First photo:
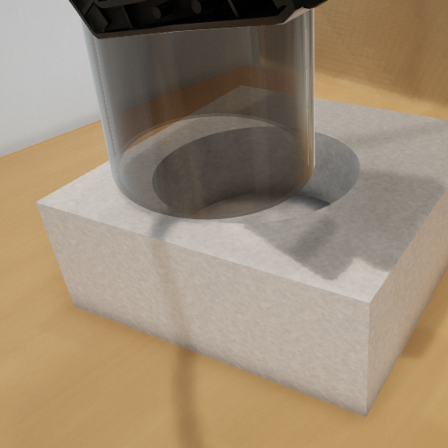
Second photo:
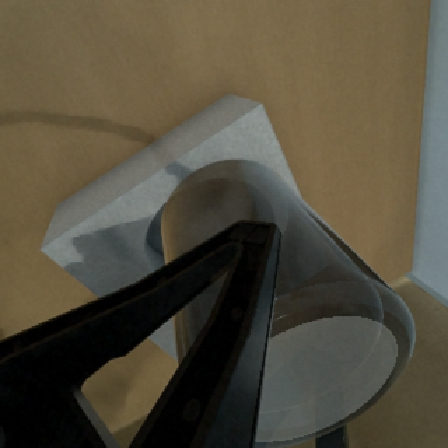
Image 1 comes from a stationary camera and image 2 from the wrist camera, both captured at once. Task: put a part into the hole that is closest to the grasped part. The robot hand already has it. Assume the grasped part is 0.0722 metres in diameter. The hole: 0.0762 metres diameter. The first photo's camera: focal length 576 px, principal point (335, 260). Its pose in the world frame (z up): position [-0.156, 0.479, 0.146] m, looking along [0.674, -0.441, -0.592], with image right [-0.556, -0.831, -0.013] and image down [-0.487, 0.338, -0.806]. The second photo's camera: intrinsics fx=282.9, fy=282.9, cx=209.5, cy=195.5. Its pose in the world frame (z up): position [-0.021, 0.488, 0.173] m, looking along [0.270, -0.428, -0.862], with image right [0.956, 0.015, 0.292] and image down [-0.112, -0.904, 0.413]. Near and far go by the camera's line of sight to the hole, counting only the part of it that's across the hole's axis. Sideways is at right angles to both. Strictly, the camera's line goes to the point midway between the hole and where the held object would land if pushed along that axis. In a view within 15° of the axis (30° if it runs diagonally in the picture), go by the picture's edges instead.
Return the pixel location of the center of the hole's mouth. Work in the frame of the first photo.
(257, 168)
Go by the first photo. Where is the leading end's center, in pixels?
(216, 159)
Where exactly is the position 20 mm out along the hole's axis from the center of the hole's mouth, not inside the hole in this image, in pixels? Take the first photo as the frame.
(252, 116)
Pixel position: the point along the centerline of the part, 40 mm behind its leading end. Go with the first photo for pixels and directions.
(205, 51)
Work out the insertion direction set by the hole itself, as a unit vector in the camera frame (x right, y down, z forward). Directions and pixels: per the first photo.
[0.01, 0.81, 0.59]
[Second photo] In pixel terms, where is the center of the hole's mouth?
(214, 241)
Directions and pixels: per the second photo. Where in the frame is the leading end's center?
(229, 223)
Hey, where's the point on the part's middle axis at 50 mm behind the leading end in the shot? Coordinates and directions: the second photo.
(262, 291)
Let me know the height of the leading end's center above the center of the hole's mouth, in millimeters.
4.3 mm
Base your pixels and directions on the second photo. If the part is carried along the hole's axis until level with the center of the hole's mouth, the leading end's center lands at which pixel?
(226, 219)
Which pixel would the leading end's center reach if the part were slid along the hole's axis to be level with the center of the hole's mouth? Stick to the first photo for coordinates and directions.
(217, 170)
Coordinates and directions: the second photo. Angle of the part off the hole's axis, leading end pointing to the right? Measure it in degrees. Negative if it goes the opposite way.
+5
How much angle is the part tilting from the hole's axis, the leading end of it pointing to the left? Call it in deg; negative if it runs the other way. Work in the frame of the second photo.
-5
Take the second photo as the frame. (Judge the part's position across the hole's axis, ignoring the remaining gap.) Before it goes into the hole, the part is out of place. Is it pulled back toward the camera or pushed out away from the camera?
Pulled back
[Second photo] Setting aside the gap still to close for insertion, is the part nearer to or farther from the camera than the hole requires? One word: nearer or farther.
nearer
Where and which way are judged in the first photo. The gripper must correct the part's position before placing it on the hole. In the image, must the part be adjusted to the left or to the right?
To the right
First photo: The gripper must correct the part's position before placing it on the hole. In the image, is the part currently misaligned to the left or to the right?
To the left
